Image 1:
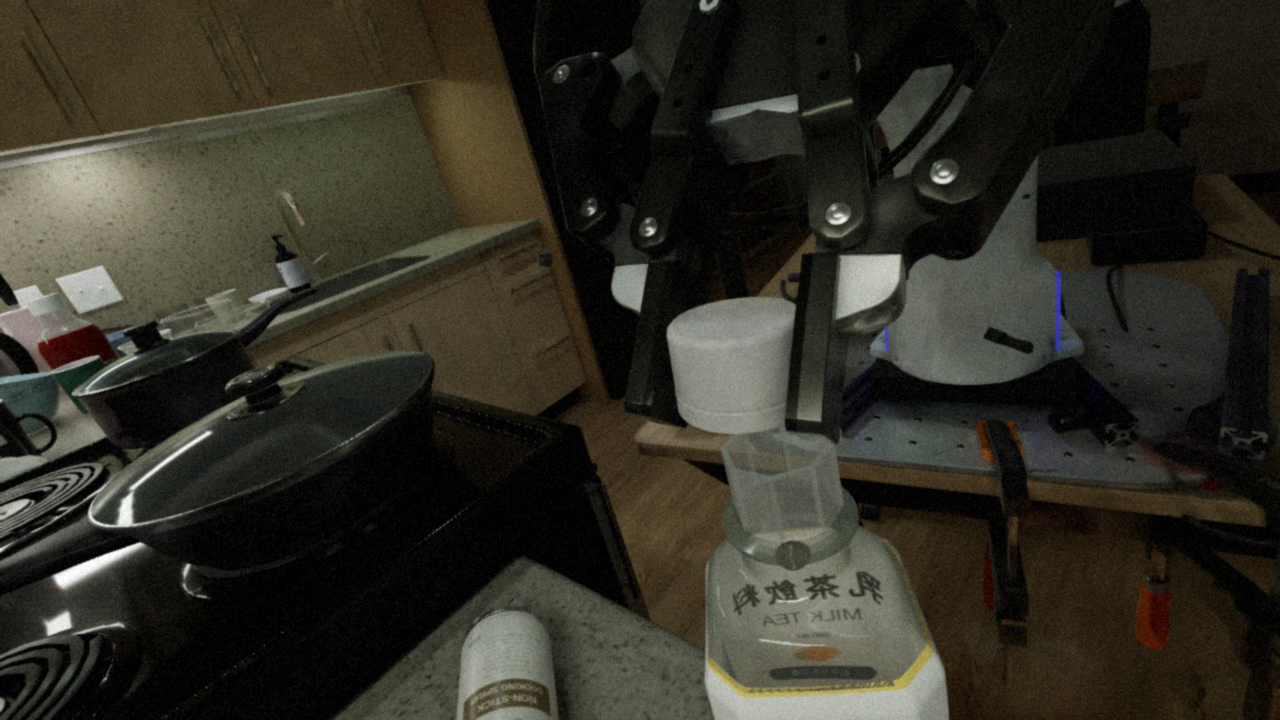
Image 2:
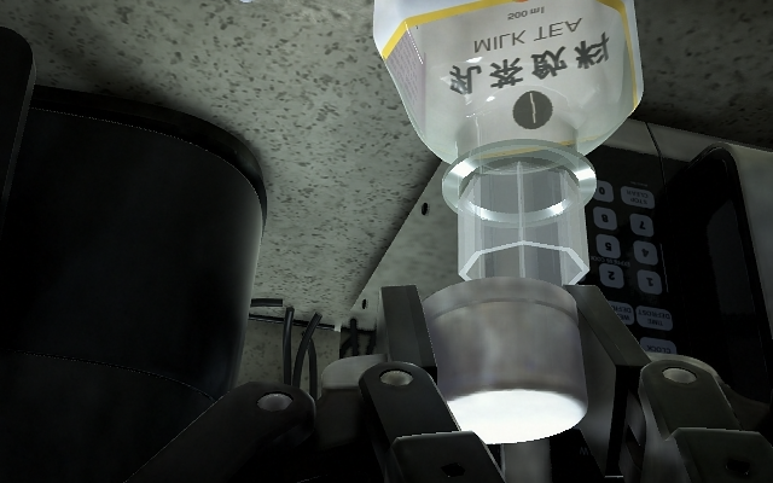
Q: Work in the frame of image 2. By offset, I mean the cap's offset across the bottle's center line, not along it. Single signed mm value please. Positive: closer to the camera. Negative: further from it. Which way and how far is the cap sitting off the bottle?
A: 3.5
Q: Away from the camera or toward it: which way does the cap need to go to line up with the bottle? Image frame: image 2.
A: away
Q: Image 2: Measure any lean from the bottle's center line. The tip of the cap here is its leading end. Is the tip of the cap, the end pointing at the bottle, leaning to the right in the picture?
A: No
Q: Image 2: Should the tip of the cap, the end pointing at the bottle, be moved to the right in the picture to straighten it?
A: Yes
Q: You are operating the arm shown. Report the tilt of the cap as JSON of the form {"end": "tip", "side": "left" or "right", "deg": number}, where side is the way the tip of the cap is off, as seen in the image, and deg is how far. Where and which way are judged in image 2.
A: {"end": "tip", "side": "left", "deg": 3}
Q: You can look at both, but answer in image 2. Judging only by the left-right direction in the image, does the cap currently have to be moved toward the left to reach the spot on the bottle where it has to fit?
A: No
